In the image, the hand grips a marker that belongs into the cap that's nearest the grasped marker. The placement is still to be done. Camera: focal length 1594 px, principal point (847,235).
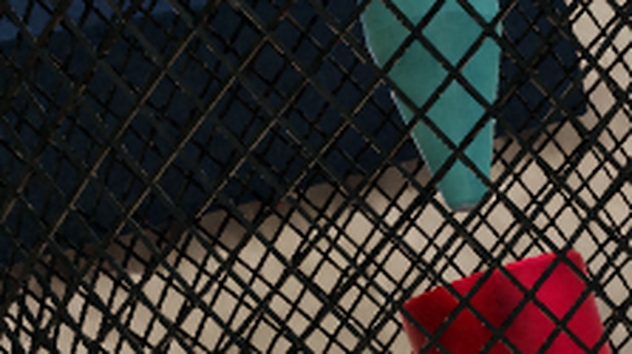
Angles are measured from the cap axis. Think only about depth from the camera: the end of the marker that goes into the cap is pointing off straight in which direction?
Toward the camera
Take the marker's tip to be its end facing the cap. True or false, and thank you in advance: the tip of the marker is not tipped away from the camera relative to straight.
True
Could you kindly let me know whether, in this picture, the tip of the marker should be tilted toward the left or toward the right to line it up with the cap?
The tip should be tilted toward the right.
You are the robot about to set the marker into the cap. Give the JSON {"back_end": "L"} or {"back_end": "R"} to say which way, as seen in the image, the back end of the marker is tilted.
{"back_end": "R"}
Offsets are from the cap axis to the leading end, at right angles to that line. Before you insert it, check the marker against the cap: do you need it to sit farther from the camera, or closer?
Farther
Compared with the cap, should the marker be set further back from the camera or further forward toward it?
Further back
